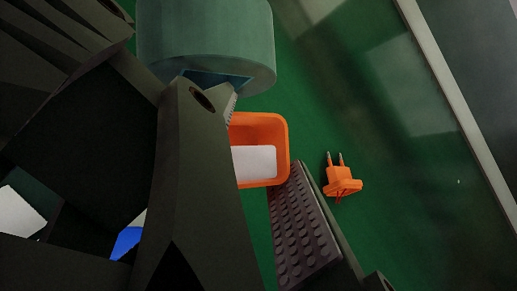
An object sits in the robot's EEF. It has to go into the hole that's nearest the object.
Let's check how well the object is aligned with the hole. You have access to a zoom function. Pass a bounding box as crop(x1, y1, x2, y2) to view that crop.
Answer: crop(90, 0, 360, 270)
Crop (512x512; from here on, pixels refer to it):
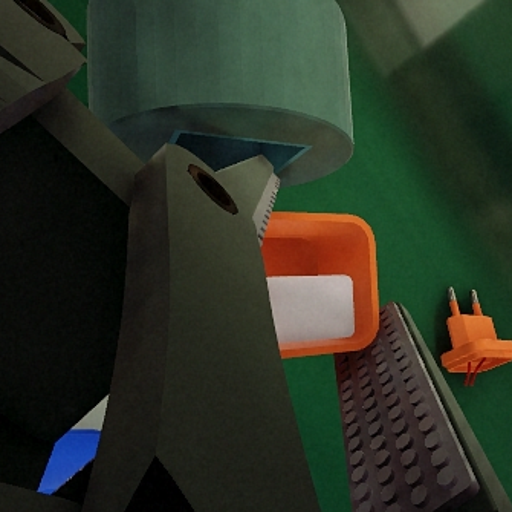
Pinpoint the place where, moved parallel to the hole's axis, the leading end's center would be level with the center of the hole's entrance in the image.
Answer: [283, 142]
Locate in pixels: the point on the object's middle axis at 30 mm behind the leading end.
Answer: [293, 338]
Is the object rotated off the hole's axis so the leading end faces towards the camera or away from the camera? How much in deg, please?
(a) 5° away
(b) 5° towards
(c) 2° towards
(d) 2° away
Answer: c
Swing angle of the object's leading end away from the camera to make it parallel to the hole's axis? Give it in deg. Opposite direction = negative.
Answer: +2
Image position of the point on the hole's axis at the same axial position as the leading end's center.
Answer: [231, 235]
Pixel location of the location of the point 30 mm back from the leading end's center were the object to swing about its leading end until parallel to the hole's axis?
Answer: [294, 338]
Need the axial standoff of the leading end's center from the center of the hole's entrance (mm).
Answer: 21.9 mm
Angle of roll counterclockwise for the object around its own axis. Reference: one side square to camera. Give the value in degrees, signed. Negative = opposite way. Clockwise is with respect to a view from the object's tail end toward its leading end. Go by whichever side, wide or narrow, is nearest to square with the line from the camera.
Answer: -22
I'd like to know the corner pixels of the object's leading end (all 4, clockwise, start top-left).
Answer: [221, 231], [256, 211], [364, 215], [310, 233]
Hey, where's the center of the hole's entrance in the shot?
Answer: [228, 160]
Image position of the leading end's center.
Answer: [287, 224]
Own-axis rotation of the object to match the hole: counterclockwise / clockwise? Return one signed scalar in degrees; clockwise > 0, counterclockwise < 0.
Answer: +2
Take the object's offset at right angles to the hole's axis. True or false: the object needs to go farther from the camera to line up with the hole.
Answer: True
